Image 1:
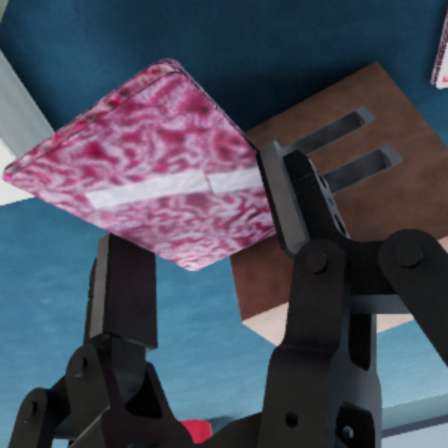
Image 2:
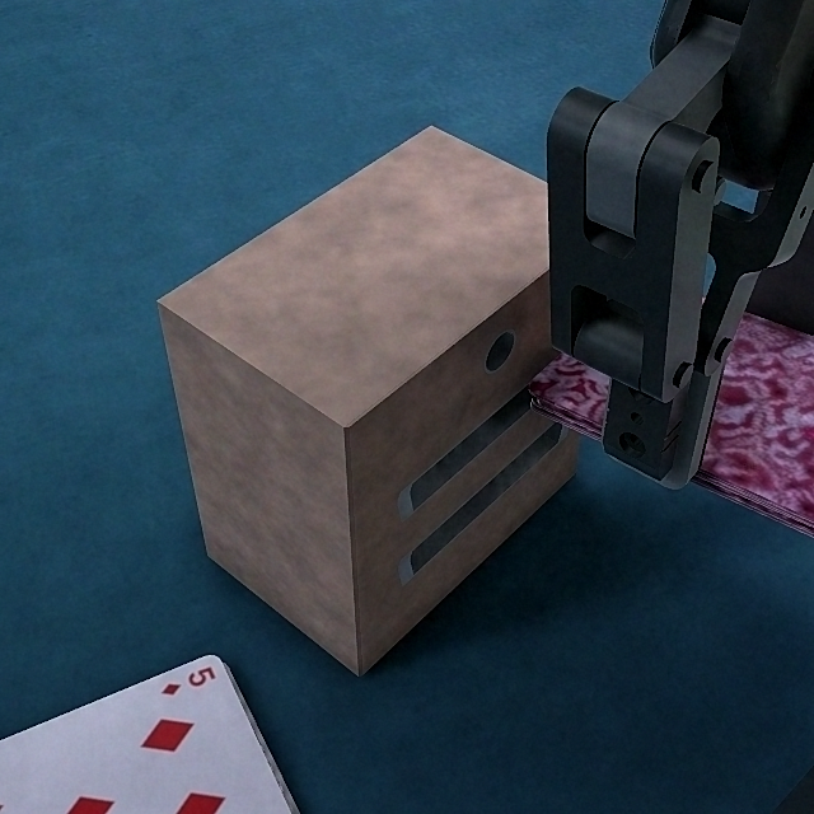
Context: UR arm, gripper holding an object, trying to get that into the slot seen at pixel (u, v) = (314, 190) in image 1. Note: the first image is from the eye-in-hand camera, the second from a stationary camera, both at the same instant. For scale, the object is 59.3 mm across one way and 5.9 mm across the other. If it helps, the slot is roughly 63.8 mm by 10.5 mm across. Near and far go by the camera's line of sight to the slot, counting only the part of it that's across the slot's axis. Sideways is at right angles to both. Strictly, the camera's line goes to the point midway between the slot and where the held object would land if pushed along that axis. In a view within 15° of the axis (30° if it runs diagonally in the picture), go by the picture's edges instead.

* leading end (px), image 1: [249, 239]
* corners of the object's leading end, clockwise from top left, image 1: [194, 259], [307, 203], [312, 216], [195, 271]
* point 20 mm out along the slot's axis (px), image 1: [296, 163]
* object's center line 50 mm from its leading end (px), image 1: [173, 186]
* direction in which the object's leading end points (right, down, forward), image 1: [0.51, 0.46, 0.73]
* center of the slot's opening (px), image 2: [494, 426]
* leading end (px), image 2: [586, 337]
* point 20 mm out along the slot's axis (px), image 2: [558, 466]
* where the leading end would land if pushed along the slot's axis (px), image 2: [573, 330]
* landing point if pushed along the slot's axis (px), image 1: [253, 243]
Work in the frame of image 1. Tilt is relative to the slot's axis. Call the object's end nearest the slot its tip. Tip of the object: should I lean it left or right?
Left.
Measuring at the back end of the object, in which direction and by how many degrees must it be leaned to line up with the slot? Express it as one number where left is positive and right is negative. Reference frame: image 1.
-5.0°
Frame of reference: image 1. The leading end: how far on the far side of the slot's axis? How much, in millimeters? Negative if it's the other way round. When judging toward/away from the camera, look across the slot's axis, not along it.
-1.3
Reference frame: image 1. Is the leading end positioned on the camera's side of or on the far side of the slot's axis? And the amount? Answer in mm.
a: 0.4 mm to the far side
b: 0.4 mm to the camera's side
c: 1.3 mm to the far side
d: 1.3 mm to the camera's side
d
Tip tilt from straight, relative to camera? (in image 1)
5.0° away from the camera.
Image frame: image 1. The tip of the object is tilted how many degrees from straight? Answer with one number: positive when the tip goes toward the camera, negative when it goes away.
-5.0°
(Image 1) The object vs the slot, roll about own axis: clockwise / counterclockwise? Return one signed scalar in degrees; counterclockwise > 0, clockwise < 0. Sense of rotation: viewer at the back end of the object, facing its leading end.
-1.3
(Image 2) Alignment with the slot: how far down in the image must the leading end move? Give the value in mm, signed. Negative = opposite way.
31.2
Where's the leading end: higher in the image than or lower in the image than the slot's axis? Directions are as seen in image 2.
higher
